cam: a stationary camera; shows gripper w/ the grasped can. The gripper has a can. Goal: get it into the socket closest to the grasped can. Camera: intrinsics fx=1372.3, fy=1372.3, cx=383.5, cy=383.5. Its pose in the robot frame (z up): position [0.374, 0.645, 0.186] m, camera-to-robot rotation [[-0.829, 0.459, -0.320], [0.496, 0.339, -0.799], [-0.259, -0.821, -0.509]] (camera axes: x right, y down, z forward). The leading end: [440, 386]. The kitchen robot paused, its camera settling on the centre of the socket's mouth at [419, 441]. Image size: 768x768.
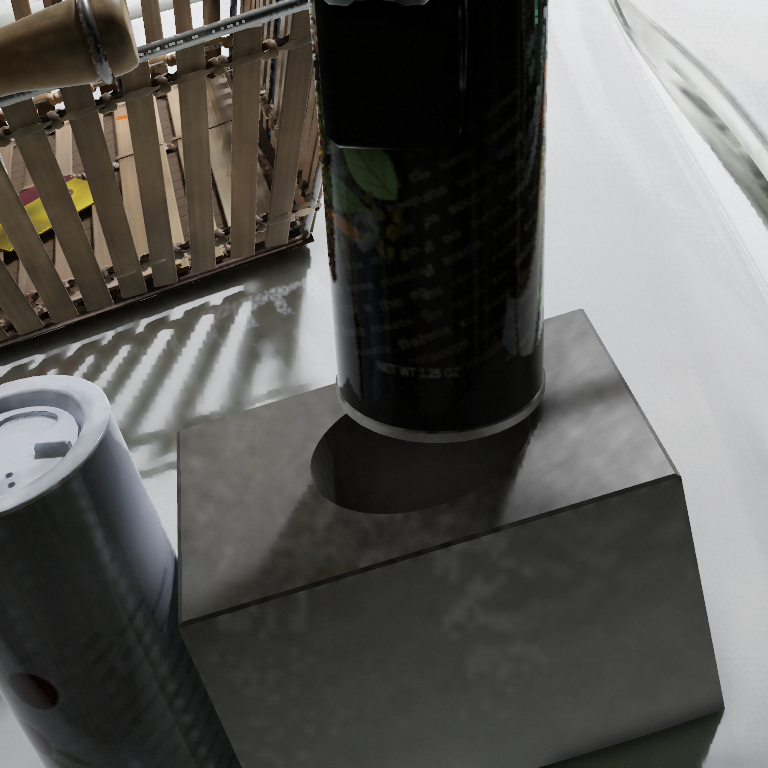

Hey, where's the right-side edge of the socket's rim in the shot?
[527, 409]
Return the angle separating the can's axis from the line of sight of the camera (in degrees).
58°
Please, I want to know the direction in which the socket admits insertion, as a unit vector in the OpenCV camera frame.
[0.26, 0.82, 0.51]
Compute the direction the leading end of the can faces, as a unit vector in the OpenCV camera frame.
[0.05, 0.85, 0.52]
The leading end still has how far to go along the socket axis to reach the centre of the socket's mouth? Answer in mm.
6 mm
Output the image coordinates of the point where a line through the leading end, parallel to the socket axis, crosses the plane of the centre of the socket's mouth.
[447, 411]
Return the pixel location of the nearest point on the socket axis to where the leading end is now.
[411, 415]
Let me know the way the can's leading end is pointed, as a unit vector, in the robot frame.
[0.18, -0.10, -0.98]
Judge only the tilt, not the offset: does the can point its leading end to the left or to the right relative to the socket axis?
left
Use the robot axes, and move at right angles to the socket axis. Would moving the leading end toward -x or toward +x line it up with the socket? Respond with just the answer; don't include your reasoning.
+x
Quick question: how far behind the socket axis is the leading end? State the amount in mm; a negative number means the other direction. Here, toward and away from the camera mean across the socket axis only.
+7
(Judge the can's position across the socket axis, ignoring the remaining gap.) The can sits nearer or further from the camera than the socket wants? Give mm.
Further, 7 mm.
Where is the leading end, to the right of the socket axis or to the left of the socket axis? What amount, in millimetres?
right, 7 mm
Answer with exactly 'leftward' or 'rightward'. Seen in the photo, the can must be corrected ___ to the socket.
leftward
